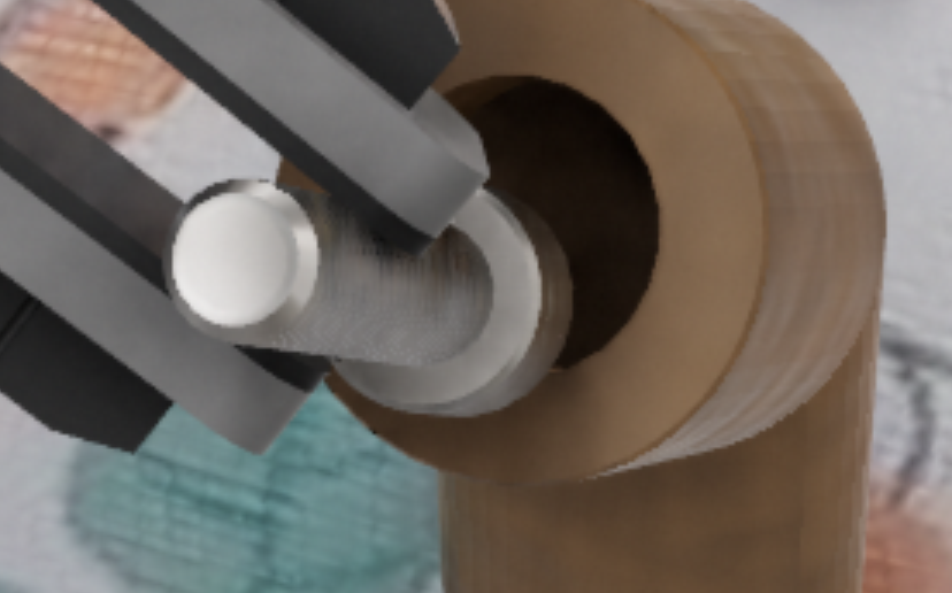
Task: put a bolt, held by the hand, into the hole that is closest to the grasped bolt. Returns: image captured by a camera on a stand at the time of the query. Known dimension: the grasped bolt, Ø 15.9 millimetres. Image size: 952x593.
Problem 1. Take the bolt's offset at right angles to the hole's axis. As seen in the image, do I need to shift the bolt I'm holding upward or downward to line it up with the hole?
upward
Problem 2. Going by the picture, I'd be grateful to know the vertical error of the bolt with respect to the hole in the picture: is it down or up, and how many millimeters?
Down, 4.8 mm
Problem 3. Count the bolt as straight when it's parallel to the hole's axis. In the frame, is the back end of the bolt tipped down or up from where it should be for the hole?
up
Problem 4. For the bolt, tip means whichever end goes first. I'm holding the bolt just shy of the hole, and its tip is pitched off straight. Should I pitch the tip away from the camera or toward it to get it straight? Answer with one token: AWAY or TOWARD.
TOWARD
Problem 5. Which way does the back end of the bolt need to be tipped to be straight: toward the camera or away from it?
The back end needs to be tipped away from the camera.
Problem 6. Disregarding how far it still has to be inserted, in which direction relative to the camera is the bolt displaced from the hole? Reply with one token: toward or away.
away
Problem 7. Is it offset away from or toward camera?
Away
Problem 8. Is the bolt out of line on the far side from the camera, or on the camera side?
On the far side from the camera, 3.3 mm.
